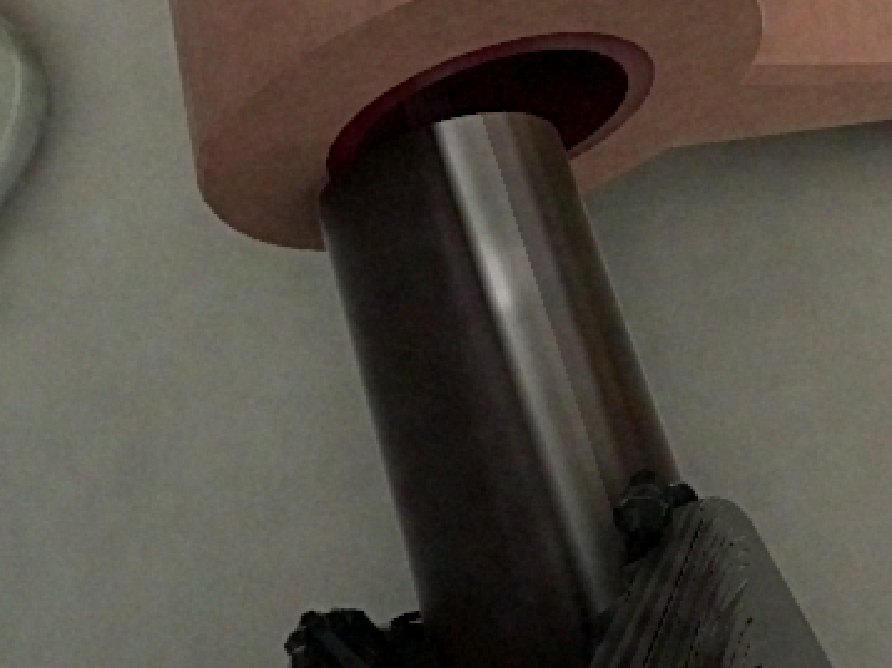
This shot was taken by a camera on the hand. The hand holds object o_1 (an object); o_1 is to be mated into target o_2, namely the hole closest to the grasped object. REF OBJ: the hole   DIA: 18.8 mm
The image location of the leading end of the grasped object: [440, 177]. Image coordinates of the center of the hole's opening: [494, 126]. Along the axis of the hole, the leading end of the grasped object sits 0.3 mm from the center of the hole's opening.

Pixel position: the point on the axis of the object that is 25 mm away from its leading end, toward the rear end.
[564, 580]
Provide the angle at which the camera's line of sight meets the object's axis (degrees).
68°
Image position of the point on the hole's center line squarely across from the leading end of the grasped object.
[495, 130]
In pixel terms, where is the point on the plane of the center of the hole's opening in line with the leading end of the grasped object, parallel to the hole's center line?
[439, 174]
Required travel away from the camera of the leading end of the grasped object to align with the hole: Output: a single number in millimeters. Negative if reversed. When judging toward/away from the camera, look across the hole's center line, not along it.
-4.8
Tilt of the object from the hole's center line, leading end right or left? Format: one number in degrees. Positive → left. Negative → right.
1
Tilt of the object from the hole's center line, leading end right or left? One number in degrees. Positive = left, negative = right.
1
